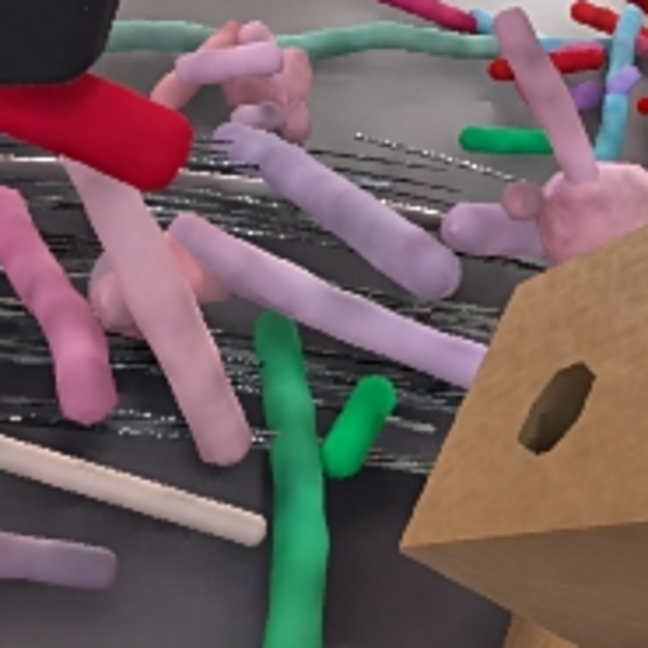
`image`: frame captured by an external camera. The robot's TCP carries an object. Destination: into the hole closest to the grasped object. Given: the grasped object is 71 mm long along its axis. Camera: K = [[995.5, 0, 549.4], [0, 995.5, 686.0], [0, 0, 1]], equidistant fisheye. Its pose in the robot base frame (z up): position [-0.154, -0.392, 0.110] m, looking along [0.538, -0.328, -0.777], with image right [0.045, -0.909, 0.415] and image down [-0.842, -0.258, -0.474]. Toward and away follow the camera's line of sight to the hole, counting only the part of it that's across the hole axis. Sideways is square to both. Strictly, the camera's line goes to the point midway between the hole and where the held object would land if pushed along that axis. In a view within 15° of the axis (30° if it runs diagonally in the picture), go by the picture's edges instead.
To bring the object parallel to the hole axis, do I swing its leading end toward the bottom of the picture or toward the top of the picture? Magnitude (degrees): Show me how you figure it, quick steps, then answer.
Leading end at (186, 163)
10 mm back along its center line: (66, 107)
If it were straight, that would be at (69, 99)
The difference has a component of 9.0 px toward the bottom of the picture
At about 14.23 px/mm, that's 9.0 / 14.23 = 0.6 mm
Its back end leans asin(0.6 / 10) = 3° that way, so its leading end points toward the top of the picture
Answer: down, 3 degrees
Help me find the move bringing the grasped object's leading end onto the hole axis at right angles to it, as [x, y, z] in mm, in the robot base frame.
[-2.0, 0.0, -0.1]
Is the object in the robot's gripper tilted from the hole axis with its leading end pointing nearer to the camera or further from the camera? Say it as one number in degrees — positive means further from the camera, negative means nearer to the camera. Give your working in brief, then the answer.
If it were straight, the object would be seen about 91° from end-on
It's seen about 93° from end-on
Its back end leans 93 - 91 = 2° further from the camera, so its leading end points nearer to the camera
Answer: -2
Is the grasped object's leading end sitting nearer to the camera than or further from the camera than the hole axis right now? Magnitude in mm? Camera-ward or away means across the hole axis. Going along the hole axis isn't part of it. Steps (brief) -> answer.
Leading end at (186, 163), hole at (554, 409)
Gap along the axis ≈ 34.5 mm
Pushed straight in, it lands at (556, 392)
Its miss has a component of 7.9 px further from the camera
Scale that way ≈ 4.99 px/mm
Offset = 7.9 / 4.99 = 1.6 mm
Answer: further, 1.6 mm
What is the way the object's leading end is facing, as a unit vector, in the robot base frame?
[0.01, -0.98, -0.21]
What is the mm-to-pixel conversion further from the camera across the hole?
5.1
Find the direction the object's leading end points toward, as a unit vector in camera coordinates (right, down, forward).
[0.80, 0.34, 0.48]
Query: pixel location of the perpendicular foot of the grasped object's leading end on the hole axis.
(176, 177)
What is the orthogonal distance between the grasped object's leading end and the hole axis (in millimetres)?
2.0 mm
